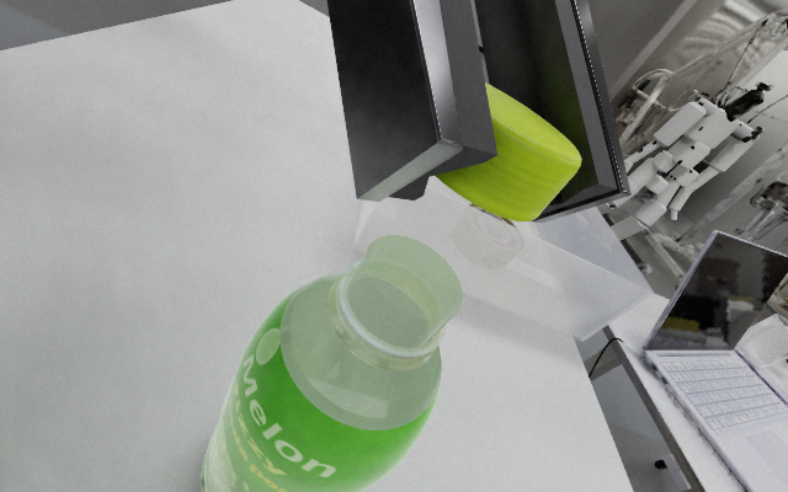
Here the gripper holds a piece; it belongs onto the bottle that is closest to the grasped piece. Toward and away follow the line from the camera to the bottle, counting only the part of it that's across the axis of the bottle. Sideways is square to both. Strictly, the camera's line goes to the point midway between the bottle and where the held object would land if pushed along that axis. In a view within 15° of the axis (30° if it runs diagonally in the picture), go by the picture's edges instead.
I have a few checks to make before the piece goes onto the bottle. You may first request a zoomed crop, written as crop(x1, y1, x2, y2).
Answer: crop(260, 60, 610, 410)
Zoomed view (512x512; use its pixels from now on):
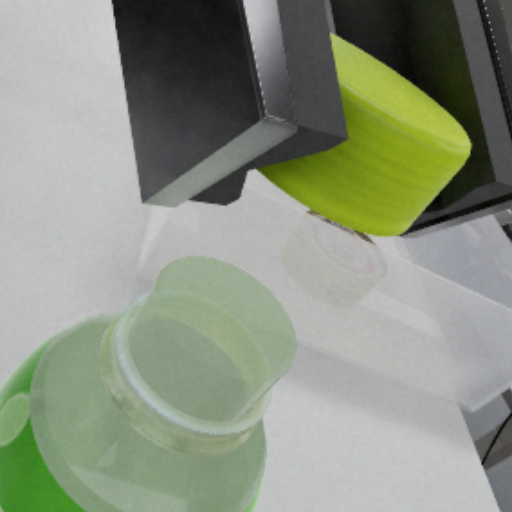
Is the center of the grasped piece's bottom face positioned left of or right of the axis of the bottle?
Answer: Left
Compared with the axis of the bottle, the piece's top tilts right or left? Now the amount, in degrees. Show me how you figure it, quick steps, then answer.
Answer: Leading end at (315, 161)
10 mm back along its center line: (361, 97)
If it were straight, that would be at (360, 97)
The difference has a component of 0.0 px right
At about 7.89 px/mm, that's 0.0 / 7.89 = 0.0 mm
Its top leans asin(0.0 / 10) = 0° that way
So: 0 degrees
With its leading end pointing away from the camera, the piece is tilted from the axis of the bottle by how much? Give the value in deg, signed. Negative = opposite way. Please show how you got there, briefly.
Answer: Leading end at (315, 161)
10 mm back along its center line: (361, 97)
If it were straight, that would be at (360, 97)
The difference has a component of 0.3 px away from the camera
At about 1.78 px/mm, that's 0.3 / 1.78 = 0.2 mm
Its top leans asin(0.2 / 10) = 1° that way, so its leading end points toward the camera
So: -1
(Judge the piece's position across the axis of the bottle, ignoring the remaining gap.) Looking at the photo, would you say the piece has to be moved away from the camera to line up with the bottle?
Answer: No
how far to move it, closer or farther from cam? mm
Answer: closer, 5.0 mm
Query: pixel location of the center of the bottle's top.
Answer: (228, 313)
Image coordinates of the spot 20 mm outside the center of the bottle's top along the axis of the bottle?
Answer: (296, 221)
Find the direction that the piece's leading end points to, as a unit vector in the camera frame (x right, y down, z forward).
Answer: [-0.44, 0.69, 0.58]
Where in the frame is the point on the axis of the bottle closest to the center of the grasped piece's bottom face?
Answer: (325, 183)
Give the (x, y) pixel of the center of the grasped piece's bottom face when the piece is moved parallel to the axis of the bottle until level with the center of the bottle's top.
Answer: (225, 288)
